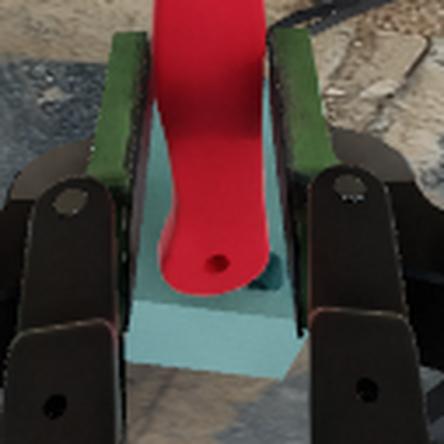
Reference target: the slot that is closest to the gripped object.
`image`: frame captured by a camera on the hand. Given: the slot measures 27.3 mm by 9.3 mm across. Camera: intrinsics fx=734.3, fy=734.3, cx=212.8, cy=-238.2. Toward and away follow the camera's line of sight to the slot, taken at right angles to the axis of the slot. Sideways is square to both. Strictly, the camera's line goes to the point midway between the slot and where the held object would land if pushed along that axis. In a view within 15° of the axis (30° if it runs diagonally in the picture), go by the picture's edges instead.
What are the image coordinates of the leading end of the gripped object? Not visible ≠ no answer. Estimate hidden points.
[214, 280]

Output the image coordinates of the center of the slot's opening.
[231, 266]

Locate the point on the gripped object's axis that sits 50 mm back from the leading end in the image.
[209, 147]

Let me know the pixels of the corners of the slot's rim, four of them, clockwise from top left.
[182, 240], [281, 253], [283, 292], [179, 279]

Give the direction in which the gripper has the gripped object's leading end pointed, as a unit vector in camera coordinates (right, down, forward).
[0.02, 0.89, 0.46]

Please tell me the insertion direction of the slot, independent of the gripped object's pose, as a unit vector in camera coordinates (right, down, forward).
[-0.19, 0.84, 0.51]

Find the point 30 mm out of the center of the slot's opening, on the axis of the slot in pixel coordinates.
[257, 206]

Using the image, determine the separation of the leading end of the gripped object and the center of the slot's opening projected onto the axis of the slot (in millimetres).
13.1 mm

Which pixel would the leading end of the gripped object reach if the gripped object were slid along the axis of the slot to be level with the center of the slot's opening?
[204, 305]

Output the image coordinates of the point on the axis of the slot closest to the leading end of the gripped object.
[242, 241]

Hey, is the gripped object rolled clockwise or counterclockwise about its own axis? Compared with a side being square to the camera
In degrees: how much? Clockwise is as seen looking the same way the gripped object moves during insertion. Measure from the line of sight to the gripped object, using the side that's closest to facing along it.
counterclockwise, 5.7 degrees

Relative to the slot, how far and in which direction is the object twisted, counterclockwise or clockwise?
It's twisted 9.3° counterclockwise.

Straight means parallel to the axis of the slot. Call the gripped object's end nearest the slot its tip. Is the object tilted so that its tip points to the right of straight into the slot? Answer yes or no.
yes

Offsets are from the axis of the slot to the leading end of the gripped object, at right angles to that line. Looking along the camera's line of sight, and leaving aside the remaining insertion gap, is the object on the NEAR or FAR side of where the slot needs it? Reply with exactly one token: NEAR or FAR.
NEAR

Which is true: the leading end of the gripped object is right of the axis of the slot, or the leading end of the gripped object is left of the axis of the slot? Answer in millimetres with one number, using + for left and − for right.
2.4

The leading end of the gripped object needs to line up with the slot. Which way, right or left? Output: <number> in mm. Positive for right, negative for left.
2.4

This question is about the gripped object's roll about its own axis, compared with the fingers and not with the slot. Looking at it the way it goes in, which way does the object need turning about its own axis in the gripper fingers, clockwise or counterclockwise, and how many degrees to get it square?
6.9° clockwise

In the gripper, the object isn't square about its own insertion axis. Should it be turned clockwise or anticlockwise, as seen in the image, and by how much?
clockwise, 6.9°
